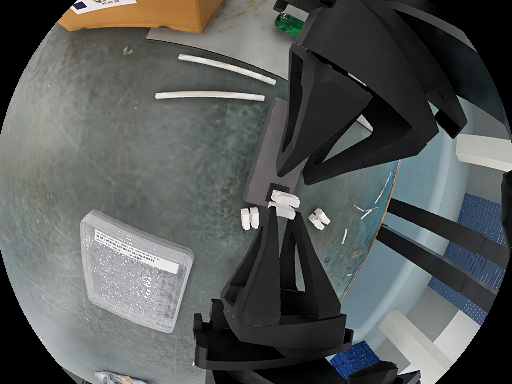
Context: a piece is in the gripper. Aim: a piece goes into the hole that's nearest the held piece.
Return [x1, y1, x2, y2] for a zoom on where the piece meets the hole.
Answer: [230, 150, 330, 250]
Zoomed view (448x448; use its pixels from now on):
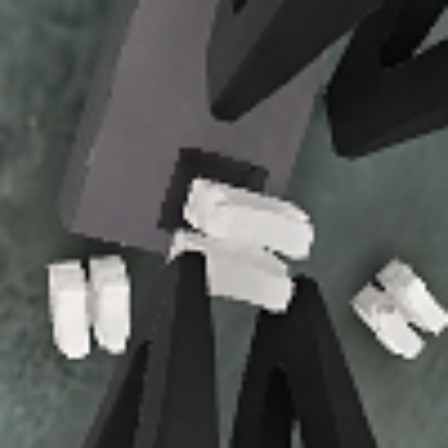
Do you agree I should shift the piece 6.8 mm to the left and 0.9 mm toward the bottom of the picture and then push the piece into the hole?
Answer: Not yet. That move goes the wrong way. Move the piece 6.8 mm to the right and 0.9 mm toward the bottom of the picture. Then slide it straight in.
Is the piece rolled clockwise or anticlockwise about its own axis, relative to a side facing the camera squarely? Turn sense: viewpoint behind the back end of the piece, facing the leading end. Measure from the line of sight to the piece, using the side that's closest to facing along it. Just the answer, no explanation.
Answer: anticlockwise
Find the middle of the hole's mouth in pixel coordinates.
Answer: (213, 198)
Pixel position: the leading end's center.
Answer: (228, 234)
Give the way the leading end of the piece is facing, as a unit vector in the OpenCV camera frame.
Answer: [-0.19, -0.25, 0.95]
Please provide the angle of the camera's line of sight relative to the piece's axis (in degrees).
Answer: 26°
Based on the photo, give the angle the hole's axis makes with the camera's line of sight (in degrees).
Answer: 23°
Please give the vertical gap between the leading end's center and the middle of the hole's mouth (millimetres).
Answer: 28.8 mm
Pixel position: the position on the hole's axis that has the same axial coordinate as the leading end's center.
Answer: (263, 236)
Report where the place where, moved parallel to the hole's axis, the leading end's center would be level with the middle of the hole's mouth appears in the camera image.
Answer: (183, 196)
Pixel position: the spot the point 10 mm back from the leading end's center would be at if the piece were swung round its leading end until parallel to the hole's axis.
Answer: (248, 251)
